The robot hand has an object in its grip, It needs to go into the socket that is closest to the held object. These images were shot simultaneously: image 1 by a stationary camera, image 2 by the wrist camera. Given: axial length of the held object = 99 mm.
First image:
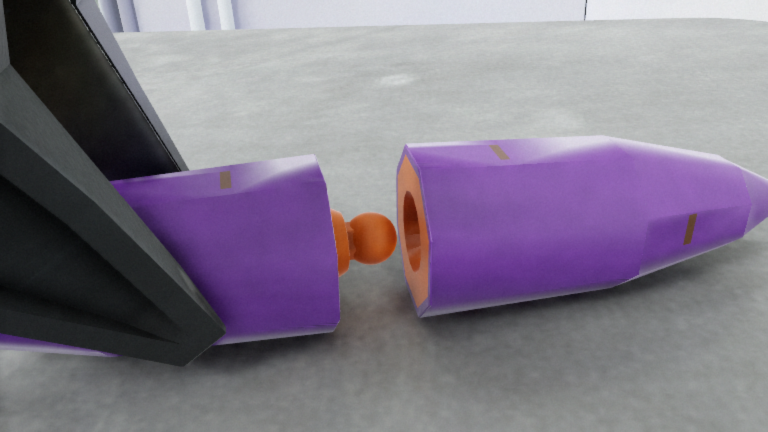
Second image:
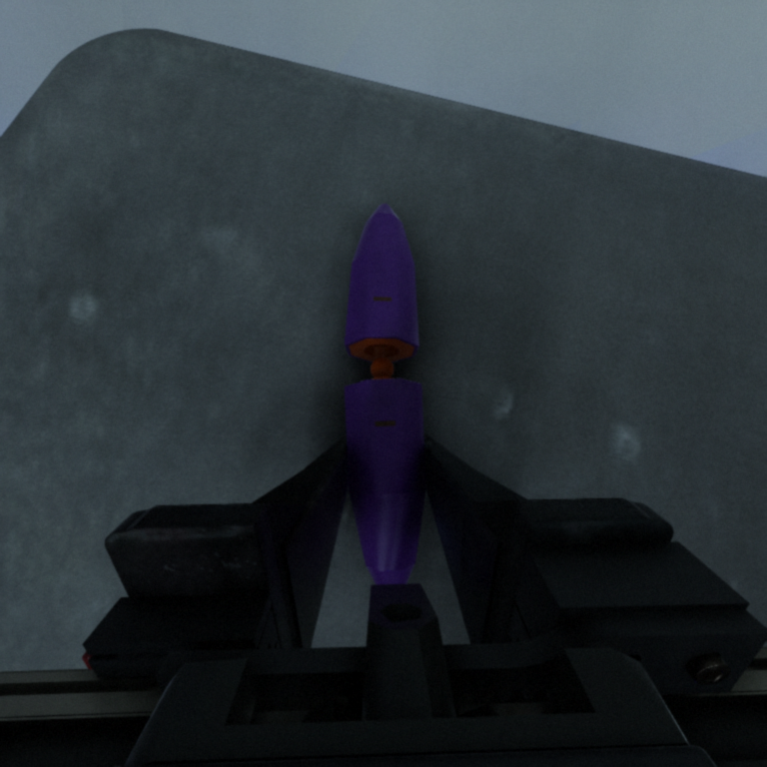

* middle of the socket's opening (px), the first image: x=412, y=231
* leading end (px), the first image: x=396, y=235
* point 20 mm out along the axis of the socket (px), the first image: x=316, y=242
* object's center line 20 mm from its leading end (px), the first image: x=300, y=246
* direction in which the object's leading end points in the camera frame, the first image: [0.97, -0.11, 0.20]
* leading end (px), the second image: x=381, y=358
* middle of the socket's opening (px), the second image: x=381, y=350
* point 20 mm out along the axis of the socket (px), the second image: x=381, y=391
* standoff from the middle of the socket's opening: 3.4 mm
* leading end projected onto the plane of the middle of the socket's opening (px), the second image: x=381, y=351
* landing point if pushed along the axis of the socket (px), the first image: x=412, y=233
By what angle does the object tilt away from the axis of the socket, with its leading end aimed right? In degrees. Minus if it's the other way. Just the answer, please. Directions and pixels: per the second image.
-3
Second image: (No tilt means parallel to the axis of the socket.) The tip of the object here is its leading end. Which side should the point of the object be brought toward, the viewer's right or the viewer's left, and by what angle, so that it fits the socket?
The viewer's right, 3°
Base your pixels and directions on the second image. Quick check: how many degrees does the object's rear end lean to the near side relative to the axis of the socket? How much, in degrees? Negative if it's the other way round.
1
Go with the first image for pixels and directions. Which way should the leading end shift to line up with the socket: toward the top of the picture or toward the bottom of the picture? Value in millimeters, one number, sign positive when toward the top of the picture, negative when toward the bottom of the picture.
0.4
